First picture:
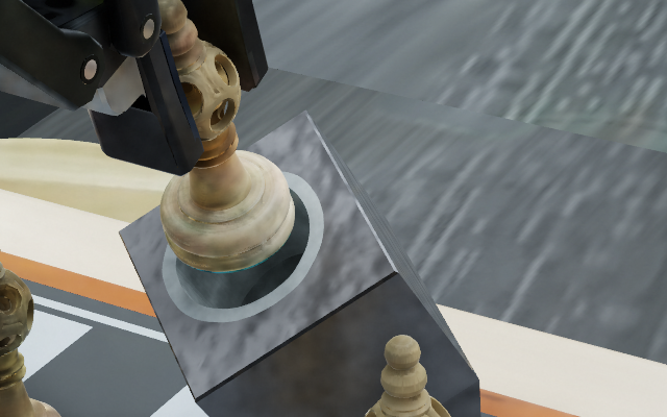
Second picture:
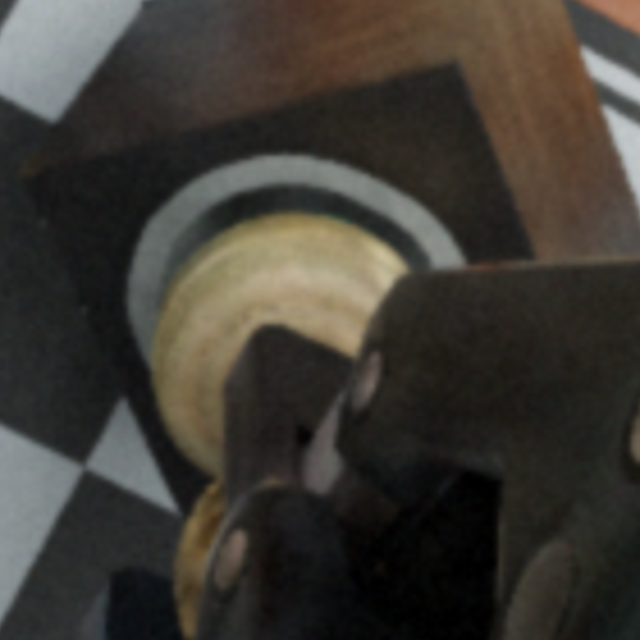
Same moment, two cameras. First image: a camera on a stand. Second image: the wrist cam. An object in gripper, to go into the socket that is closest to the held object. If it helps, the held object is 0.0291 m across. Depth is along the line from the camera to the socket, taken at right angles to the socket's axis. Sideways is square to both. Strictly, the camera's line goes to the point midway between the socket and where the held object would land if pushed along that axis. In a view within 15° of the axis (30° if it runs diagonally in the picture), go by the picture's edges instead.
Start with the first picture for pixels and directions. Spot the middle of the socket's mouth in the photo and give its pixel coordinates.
(242, 244)
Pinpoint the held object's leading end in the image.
(232, 225)
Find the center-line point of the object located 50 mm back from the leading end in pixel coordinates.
(183, 67)
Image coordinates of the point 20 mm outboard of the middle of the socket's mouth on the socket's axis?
(201, 196)
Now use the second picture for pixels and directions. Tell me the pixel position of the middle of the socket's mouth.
(303, 317)
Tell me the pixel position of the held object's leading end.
(293, 332)
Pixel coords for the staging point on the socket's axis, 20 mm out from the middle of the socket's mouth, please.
(257, 424)
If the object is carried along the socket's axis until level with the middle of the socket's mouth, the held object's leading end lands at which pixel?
(304, 305)
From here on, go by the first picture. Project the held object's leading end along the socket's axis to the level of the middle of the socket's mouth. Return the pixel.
(242, 238)
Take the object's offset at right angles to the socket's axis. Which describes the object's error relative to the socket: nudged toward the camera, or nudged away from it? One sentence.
It's nudged away from the camera.
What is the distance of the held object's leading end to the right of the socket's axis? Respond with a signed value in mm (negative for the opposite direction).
1.0
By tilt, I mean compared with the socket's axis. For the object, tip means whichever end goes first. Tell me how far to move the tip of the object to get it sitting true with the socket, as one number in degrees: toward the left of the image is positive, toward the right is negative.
-15°
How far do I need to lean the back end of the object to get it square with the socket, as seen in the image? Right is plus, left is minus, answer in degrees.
-15°
